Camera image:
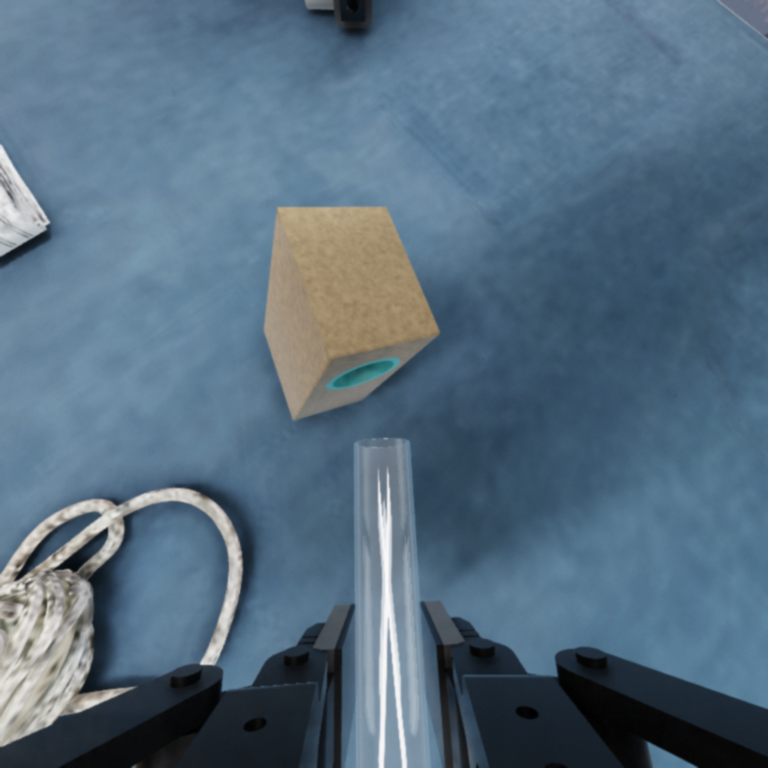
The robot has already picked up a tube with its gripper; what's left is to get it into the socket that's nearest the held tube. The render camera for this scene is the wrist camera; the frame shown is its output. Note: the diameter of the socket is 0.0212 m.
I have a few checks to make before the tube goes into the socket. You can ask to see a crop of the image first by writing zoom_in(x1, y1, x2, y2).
zoom_in(160, 310, 590, 740)
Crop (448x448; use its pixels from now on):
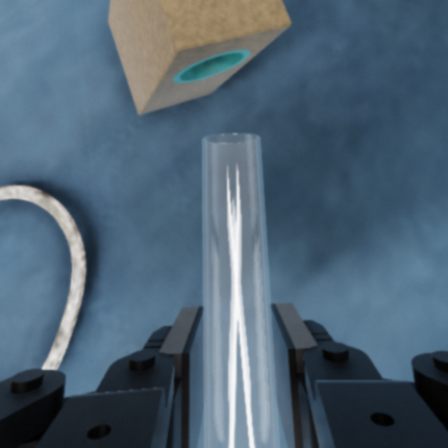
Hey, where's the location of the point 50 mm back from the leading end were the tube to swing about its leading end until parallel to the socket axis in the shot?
[287, 289]
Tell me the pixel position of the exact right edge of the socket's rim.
[243, 55]
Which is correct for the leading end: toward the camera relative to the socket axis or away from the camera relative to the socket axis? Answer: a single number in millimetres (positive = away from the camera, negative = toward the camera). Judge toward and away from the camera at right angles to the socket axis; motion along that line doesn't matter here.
13.3
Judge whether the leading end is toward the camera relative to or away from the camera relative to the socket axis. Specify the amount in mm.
Away, 13.3 mm
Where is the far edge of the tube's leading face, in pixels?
[231, 142]
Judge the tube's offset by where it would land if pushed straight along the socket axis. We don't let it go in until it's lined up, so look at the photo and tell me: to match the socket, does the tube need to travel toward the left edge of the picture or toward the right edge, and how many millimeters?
Toward the right edge, 2.2 mm
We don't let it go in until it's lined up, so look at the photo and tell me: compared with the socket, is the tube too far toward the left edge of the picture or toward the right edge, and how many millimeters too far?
Toward the left edge, 2.2 mm
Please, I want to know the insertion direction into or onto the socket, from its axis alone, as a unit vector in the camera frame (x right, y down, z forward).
[-0.35, -0.92, 0.17]
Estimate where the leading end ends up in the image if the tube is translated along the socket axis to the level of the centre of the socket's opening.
[208, 77]
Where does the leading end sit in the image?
[231, 138]
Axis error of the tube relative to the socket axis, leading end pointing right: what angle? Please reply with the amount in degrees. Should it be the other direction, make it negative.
18
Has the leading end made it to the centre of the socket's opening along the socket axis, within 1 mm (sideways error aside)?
No
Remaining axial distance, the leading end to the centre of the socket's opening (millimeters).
22.4 mm
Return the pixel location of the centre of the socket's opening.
[212, 67]
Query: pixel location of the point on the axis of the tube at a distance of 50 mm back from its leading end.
[237, 310]
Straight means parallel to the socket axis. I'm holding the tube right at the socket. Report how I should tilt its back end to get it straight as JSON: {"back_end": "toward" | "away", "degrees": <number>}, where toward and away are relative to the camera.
{"back_end": "away", "degrees": 10}
